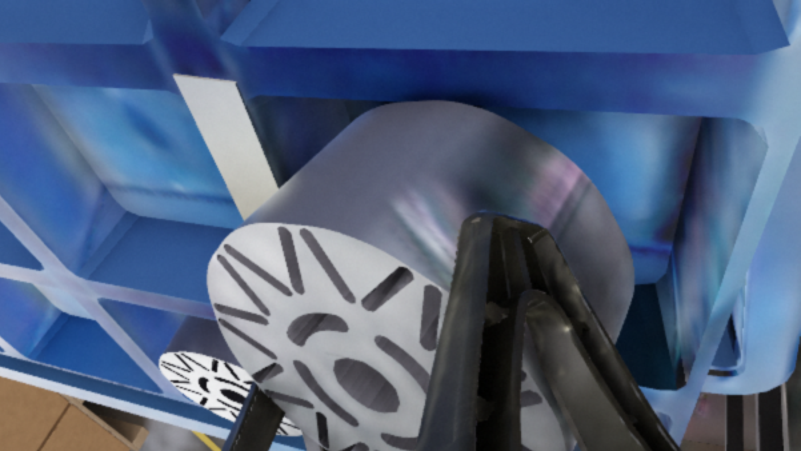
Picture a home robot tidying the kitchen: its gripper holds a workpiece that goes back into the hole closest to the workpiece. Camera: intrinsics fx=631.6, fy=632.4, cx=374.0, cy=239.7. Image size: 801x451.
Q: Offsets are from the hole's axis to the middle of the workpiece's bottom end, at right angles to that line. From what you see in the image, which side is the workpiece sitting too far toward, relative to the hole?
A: The left

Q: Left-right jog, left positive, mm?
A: -6 mm

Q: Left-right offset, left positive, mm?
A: 6 mm

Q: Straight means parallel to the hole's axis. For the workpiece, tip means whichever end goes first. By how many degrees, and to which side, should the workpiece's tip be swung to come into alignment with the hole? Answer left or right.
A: 12 degrees, left

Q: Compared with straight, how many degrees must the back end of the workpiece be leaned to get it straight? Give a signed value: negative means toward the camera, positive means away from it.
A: +7°

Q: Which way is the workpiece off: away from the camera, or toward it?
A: toward

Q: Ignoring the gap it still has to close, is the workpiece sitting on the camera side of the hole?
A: Yes

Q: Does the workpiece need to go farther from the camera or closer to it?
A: Farther from the camera, by 18 mm.
